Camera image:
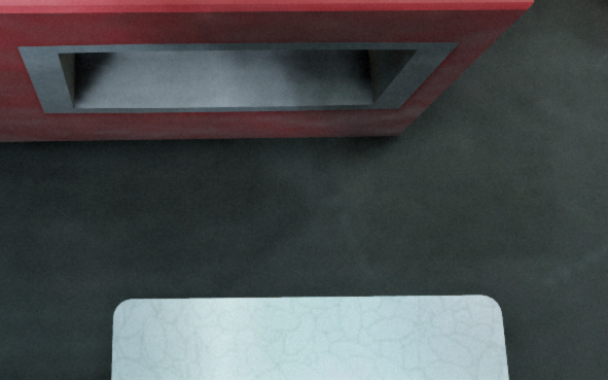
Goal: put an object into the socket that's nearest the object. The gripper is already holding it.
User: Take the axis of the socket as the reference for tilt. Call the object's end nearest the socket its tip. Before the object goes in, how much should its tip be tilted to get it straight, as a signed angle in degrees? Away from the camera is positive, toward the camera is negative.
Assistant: -2°
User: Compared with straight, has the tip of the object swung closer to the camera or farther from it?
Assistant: farther
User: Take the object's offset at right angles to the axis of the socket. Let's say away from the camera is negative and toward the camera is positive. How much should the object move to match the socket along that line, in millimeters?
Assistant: -4 mm
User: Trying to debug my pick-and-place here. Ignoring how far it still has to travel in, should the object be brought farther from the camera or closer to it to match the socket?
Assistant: Farther
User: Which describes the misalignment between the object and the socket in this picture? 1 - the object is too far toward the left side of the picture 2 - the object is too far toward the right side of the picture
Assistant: 2
